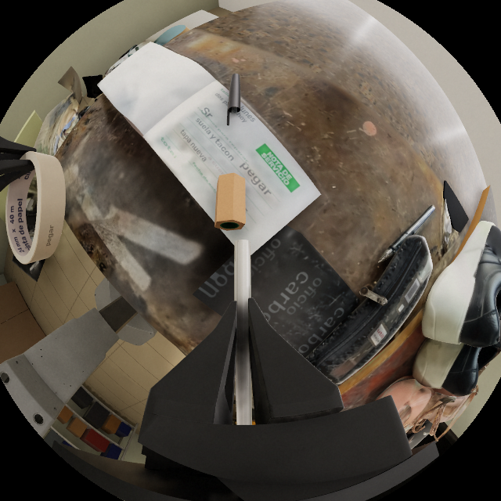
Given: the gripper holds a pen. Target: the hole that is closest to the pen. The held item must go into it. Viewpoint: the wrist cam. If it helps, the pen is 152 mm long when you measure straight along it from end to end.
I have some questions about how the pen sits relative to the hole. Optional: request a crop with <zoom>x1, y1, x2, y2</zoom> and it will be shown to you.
<zoom>190, 210, 300, 320</zoom>
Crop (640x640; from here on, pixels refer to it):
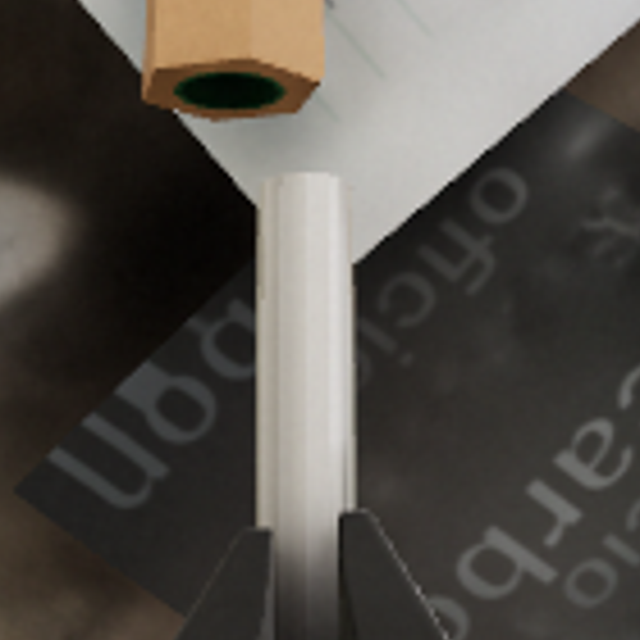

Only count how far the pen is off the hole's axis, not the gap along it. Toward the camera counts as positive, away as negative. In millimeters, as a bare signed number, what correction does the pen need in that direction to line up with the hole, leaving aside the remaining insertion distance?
-2.4

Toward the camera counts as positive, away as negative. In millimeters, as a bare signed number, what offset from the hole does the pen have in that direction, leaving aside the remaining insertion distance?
2.4

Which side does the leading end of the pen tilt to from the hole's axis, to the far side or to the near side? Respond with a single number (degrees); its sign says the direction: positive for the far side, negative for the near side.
0

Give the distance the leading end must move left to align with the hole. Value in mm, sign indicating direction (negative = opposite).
+8.5
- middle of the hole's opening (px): (229, 91)
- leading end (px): (305, 186)
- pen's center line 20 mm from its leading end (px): (305, 368)
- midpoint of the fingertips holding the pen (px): (305, 563)
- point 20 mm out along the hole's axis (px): (227, 263)
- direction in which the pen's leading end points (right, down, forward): [-0.01, -0.97, 0.24]
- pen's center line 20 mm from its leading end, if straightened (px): (307, 368)
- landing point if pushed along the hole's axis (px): (305, 84)
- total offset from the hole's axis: 8.9 mm
